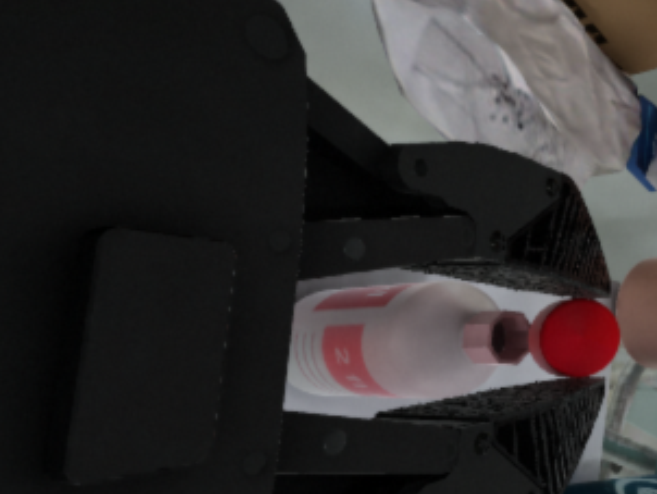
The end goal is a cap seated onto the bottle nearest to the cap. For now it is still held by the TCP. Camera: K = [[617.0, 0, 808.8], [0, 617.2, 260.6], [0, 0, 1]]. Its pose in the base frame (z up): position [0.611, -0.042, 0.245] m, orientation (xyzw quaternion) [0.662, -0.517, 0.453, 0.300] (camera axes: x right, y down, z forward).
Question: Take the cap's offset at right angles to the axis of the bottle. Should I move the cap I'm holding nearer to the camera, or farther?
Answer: I should move it farther.
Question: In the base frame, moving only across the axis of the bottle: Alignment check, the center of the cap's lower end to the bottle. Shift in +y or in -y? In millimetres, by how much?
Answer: -y, 1.9 mm
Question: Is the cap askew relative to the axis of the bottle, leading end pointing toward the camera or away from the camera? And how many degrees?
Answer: away, 29°
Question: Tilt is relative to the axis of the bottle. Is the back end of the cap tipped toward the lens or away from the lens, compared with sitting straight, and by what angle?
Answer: Toward the lens, 29°
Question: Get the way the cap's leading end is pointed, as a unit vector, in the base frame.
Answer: [0.09, -0.48, -0.87]
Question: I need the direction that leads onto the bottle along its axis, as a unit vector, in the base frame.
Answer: [0.00, 0.00, -1.00]
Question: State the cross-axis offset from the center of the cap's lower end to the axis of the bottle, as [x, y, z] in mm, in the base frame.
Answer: [1.1, -1.9, 0.0]
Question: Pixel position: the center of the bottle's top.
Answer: (511, 337)
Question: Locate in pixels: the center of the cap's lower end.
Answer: (568, 338)
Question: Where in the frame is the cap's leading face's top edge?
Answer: (568, 299)
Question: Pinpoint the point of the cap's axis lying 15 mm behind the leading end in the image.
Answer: (582, 337)
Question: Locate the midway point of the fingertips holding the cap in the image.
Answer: (594, 337)
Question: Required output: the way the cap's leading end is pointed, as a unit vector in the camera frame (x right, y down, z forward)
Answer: [-0.59, 0.11, 0.80]
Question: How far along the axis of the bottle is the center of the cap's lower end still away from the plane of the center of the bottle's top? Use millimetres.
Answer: 27.3 mm
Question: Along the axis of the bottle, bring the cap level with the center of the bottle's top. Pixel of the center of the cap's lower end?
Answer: (506, 339)
